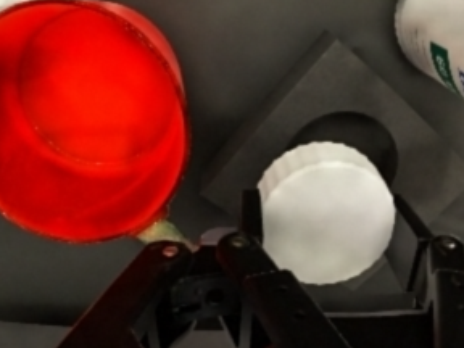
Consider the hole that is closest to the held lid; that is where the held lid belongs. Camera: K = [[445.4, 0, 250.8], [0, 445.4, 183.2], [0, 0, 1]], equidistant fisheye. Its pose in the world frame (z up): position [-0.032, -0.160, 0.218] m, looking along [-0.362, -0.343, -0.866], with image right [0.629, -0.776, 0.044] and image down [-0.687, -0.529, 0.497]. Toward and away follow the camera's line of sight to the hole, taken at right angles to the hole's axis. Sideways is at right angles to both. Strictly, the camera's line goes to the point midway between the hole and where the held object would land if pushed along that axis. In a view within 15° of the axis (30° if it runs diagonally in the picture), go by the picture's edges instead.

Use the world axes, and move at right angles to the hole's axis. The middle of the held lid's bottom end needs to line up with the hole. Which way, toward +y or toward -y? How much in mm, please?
-y, 7.5 mm

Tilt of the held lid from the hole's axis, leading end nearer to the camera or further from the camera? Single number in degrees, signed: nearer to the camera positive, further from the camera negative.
-5

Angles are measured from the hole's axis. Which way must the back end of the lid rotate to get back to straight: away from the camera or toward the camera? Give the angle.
Away from the camera, 5°

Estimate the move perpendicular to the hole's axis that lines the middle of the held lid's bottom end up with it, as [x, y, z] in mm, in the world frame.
[11.1, -7.5, 0.0]

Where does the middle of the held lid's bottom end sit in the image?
(319, 204)

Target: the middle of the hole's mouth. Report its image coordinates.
(340, 168)

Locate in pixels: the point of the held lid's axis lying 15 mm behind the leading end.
(326, 223)

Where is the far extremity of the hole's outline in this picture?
(357, 214)

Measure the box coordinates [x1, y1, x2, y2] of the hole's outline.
[280, 111, 398, 218]

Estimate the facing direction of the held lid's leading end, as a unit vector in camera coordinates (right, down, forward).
[-0.03, -0.41, 0.91]

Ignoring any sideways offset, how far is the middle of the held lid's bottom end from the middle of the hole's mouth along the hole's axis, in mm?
21.7 mm

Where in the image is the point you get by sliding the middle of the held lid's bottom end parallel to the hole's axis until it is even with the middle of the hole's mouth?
(310, 177)

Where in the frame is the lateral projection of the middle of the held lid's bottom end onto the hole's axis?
(352, 194)
